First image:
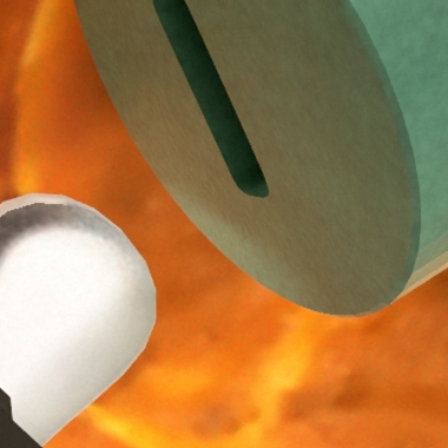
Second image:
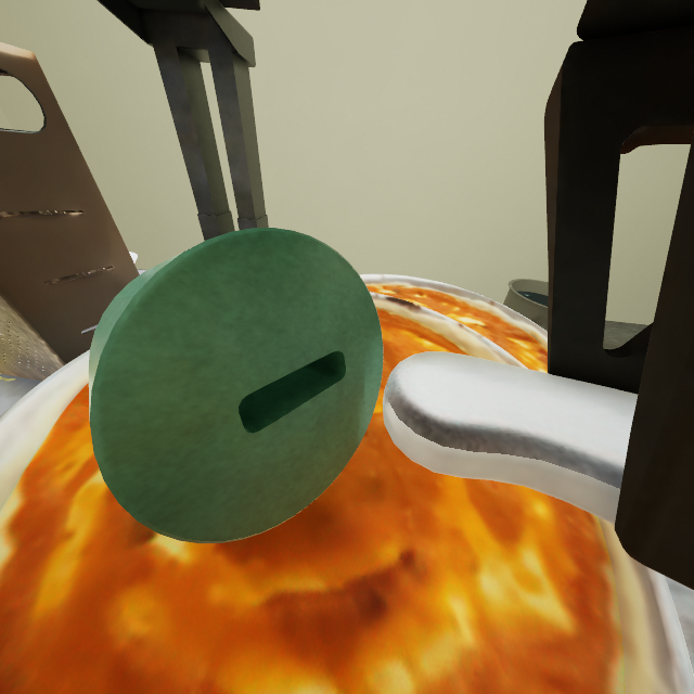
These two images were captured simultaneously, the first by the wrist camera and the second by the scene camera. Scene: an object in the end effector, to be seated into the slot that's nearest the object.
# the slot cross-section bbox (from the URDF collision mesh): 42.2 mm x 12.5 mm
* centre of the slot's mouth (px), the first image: [211, 97]
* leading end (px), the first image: [128, 239]
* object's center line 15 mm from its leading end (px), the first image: [64, 291]
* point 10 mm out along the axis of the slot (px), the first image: [165, 127]
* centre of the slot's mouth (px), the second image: [302, 385]
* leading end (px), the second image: [390, 379]
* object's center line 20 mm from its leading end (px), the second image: [463, 404]
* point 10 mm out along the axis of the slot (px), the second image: [322, 393]
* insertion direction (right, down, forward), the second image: [-0.73, -0.13, 0.67]
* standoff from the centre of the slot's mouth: 25.9 mm
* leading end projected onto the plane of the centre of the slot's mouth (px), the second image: [329, 363]
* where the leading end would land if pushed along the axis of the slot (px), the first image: [247, 162]
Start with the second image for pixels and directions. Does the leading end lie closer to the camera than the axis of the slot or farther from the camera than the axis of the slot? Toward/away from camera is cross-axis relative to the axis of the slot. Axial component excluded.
farther
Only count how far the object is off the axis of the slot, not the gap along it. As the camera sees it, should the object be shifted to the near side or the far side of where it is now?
the near side
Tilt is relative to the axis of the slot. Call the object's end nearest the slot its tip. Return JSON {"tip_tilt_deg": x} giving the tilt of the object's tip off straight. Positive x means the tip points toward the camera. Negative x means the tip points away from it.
{"tip_tilt_deg": 15.9}
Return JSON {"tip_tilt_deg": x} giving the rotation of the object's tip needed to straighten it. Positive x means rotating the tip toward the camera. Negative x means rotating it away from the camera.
{"tip_tilt_deg": -15.9}
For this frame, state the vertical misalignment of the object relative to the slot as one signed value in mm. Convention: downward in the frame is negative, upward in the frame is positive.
+10.2 mm
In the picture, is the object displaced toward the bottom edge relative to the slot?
No
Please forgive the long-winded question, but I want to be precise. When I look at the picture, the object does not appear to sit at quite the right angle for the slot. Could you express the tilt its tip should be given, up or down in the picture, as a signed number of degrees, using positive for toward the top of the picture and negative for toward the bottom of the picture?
-2.5°
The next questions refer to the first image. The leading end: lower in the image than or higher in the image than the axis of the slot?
lower
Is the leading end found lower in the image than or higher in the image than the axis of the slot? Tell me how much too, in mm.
13.5 mm lower
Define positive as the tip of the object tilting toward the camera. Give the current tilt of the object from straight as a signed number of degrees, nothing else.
14.6
